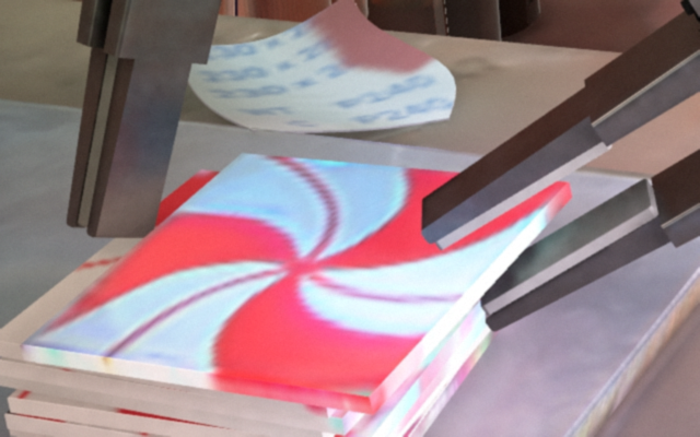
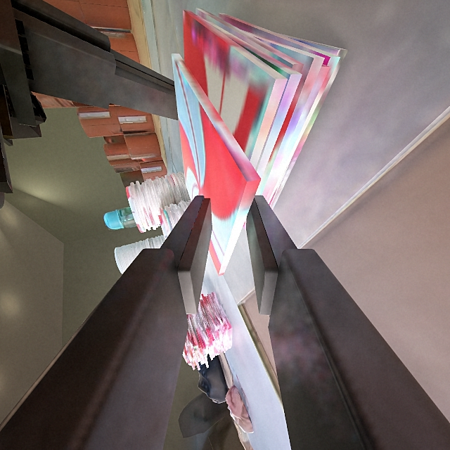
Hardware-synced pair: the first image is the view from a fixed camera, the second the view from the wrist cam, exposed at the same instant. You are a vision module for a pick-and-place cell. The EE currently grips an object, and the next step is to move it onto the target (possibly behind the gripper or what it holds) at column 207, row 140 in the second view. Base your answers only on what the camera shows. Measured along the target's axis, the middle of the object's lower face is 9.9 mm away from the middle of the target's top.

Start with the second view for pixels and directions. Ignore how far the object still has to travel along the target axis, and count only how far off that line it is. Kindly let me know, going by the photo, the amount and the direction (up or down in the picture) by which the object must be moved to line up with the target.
Up, 26.2 mm
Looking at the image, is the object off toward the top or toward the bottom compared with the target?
It's off toward the bottom of the image.
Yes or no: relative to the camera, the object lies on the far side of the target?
No
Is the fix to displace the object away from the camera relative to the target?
Yes
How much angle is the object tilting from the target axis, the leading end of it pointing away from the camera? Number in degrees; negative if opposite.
-4
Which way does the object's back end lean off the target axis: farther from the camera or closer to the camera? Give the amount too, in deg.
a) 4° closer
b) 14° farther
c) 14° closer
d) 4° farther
d
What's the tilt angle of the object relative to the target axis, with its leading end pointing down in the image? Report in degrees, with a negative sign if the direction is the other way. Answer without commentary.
0
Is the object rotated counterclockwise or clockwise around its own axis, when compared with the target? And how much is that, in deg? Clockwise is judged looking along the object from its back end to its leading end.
clockwise, 1°
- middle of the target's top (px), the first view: (256,272)
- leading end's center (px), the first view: (302,277)
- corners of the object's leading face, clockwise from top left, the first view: (24,360), (245,167), (572,197), (373,414)
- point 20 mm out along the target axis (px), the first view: (245,203)
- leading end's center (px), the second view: (205,183)
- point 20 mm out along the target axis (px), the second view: (178,143)
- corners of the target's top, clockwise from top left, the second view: (181,7), (277,77), (226,237), (186,159)
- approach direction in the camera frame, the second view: [0.90, -0.27, 0.34]
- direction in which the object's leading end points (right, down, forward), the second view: [0.93, -0.25, 0.28]
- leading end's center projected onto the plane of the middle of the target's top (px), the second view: (218,180)
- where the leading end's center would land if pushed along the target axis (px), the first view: (307,312)
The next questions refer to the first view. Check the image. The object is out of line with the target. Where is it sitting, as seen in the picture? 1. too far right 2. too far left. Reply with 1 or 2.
1
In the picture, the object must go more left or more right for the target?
More left
